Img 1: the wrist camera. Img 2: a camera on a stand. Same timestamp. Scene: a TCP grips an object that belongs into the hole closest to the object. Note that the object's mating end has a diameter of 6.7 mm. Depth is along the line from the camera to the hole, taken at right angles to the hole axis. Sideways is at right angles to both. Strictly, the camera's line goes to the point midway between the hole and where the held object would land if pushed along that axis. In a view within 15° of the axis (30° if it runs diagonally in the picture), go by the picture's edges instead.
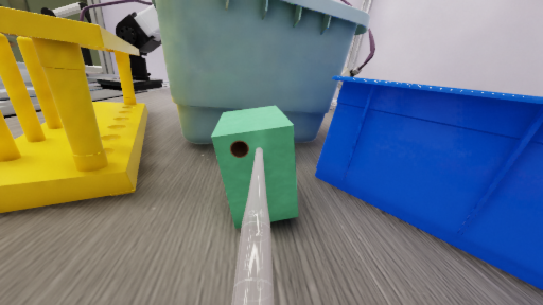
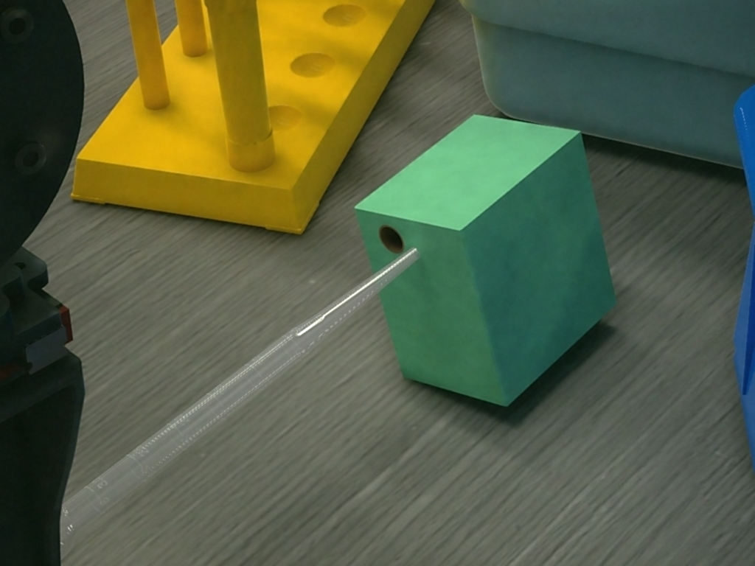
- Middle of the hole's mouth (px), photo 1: [239, 149]
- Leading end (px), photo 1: [259, 150]
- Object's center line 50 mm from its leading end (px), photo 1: [254, 256]
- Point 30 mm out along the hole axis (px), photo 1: [237, 187]
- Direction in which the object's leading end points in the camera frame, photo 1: [-0.04, -0.46, 0.89]
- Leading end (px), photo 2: [415, 252]
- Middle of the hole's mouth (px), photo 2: [391, 239]
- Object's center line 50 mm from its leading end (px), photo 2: [273, 362]
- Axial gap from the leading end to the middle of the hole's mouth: 1 mm
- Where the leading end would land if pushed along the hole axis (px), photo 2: [418, 250]
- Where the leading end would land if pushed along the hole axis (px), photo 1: [259, 149]
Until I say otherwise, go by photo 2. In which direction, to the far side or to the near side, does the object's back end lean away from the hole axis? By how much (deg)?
Far side, 6.5°
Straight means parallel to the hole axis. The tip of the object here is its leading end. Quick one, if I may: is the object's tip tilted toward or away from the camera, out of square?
Toward
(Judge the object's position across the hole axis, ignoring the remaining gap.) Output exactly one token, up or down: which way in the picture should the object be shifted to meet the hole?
up
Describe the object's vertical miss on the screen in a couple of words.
Too far down
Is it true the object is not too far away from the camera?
Yes
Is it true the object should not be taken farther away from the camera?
No
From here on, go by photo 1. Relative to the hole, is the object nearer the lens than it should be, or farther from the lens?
Farther
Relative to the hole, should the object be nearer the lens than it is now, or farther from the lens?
Nearer
